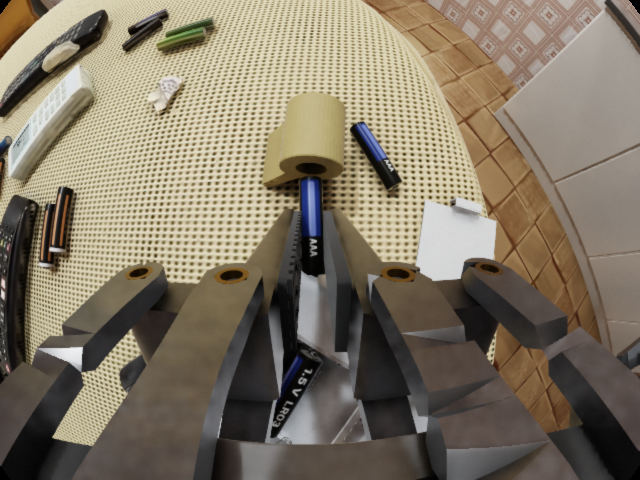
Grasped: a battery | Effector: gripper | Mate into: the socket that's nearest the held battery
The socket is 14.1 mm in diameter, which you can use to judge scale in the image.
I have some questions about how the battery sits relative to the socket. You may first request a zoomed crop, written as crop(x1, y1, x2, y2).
crop(210, 150, 340, 280)
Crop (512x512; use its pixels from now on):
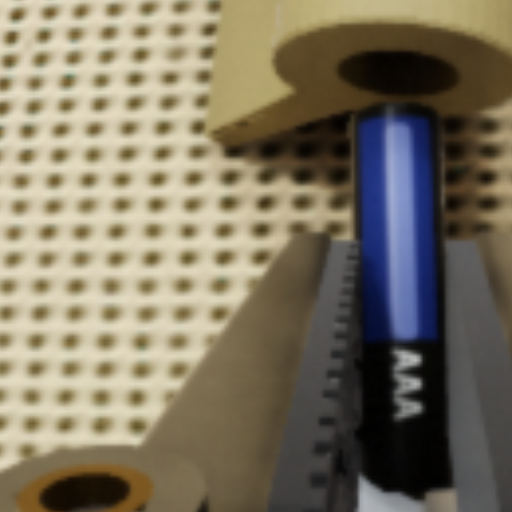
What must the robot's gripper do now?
Tilt the battery's back end 6 degrees to the left, pivoting on its leading end. Move the battery 2.4 mm nearer to the camera. Then slide it straight in.
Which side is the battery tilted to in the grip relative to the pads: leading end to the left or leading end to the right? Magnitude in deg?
1 degree left
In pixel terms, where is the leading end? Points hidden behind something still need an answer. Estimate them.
[395, 114]
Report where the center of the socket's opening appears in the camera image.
[398, 74]
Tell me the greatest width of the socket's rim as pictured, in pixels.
124
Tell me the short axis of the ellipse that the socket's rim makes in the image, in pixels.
46
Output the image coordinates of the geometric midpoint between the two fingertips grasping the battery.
[404, 334]
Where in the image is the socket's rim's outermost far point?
[396, 96]
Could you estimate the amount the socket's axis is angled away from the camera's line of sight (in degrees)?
68
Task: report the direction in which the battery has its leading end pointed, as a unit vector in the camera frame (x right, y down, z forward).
[-0.04, -0.99, 0.13]
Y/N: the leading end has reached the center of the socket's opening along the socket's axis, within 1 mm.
No
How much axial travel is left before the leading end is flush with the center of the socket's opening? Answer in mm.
4.1 mm
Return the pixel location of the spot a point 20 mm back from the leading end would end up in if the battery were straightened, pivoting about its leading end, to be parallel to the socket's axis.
[382, 283]
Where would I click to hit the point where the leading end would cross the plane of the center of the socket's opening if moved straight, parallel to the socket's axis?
[398, 81]
